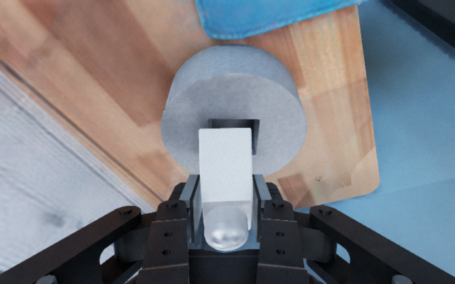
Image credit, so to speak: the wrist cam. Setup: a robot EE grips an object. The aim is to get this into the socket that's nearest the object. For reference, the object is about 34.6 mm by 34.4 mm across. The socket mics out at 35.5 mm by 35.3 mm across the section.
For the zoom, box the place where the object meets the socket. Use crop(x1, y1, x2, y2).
crop(130, 50, 360, 280)
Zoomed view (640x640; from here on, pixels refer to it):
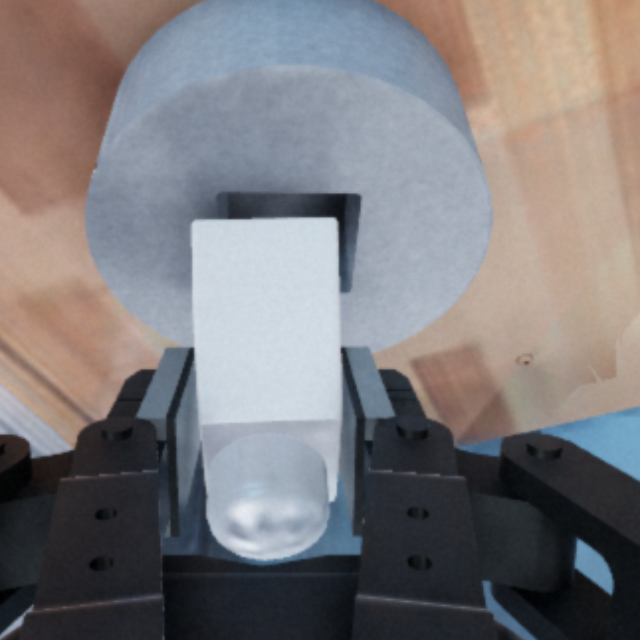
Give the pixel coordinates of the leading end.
x=266, y=272
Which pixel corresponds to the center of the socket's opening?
x=288, y=246
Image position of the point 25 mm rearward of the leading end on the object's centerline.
x=266, y=344
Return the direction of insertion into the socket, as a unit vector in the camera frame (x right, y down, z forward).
[0.01, -0.69, 0.72]
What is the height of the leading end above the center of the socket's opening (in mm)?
9.6
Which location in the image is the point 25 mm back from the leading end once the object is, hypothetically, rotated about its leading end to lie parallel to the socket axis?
x=265, y=351
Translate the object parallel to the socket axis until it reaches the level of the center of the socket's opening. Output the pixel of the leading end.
x=267, y=246
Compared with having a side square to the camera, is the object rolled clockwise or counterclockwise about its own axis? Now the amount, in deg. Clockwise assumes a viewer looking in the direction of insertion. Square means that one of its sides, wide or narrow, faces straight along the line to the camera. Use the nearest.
2.3 deg counterclockwise
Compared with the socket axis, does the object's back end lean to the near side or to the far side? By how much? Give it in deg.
5.2 deg to the near side
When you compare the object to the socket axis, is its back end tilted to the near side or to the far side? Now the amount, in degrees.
5.2 deg to the near side
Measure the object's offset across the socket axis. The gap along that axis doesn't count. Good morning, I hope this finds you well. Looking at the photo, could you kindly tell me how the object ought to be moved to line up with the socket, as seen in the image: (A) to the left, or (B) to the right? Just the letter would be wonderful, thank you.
B
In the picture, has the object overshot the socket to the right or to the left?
It has overshot to the left.
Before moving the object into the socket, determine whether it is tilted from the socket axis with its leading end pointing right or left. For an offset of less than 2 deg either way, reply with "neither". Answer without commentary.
neither
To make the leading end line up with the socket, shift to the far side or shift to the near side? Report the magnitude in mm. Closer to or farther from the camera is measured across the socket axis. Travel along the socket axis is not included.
0.2 mm to the near side
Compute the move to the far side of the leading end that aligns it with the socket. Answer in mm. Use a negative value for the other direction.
-0.2
